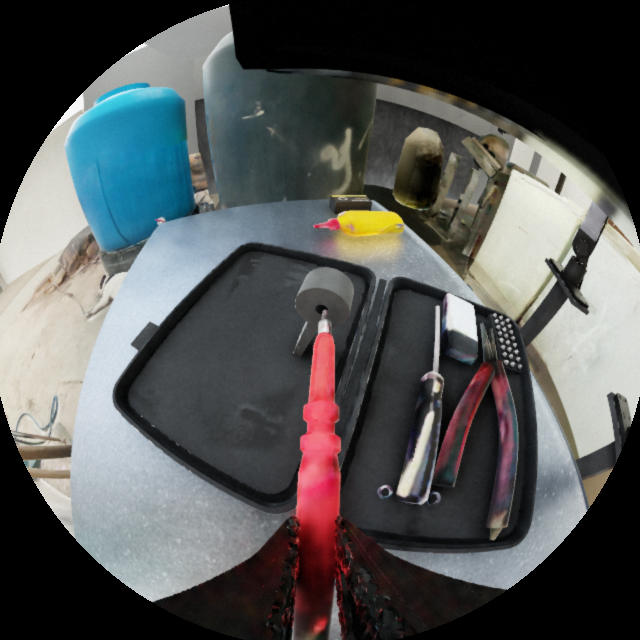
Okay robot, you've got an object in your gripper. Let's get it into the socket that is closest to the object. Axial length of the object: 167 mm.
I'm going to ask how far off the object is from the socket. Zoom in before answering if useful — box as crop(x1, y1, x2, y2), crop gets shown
crop(270, 270, 370, 370)
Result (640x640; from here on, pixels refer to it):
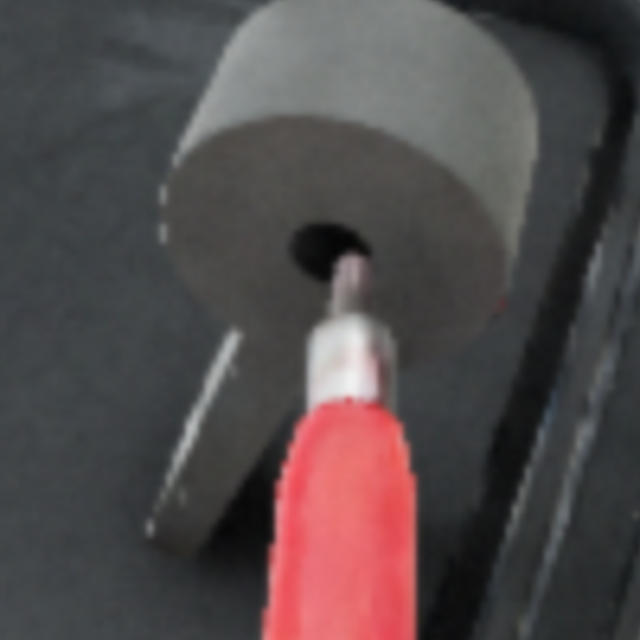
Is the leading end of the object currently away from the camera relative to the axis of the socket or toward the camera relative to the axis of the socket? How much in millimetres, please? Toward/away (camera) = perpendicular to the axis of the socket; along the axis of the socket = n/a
3.3 mm toward
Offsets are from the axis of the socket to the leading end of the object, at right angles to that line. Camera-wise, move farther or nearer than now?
Farther
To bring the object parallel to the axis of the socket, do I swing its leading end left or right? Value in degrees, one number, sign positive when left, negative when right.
-11.1
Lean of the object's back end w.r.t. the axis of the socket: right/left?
Right
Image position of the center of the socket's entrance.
(330, 254)
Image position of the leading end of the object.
(354, 265)
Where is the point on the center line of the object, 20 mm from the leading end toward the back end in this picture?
(348, 455)
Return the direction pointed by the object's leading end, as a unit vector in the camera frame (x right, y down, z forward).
[0.04, -0.75, 0.66]
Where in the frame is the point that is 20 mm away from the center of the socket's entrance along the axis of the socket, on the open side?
(274, 427)
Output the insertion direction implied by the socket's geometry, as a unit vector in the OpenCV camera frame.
[0.23, -0.72, 0.65]
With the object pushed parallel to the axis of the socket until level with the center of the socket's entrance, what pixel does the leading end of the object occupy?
(363, 237)
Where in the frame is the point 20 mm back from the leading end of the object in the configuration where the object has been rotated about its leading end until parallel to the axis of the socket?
(298, 447)
